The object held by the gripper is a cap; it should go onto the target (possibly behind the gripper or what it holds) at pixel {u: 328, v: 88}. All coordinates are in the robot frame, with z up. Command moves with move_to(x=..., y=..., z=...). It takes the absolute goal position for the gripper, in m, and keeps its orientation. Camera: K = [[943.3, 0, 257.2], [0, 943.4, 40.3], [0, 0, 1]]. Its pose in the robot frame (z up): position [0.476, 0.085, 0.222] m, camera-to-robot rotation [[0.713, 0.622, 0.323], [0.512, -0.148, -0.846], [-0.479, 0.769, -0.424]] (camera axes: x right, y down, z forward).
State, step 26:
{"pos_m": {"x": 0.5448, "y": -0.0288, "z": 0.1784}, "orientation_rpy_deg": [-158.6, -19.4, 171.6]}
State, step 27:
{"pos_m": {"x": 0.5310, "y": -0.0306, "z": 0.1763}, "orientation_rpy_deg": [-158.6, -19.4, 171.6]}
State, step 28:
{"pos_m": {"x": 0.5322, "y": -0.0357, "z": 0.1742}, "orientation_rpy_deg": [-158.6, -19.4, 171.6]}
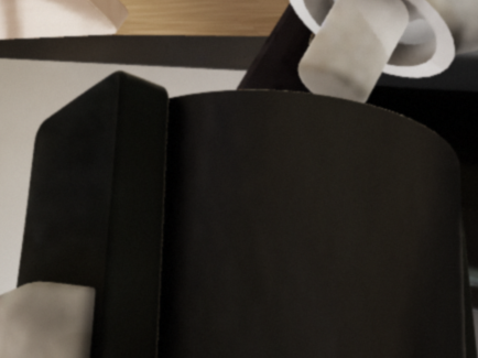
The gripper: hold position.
move_to(x=0.5322, y=-0.0357, z=0.1742)
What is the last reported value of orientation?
[-158.6, -19.4, 171.6]
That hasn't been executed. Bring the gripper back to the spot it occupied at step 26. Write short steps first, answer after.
Now at {"x": 0.5322, "y": -0.0357, "z": 0.1742}
Move by {"x": 0.0126, "y": 0.0069, "z": 0.0042}
x: 0.5322 + 0.0126 = 0.5448
y: -0.0357 + 0.0069 = -0.0288
z: 0.1742 + 0.0042 = 0.1784
Answer: move_to(x=0.5448, y=-0.0288, z=0.1784)
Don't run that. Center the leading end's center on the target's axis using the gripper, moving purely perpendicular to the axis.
move_to(x=0.5345, y=-0.0385, z=0.1742)
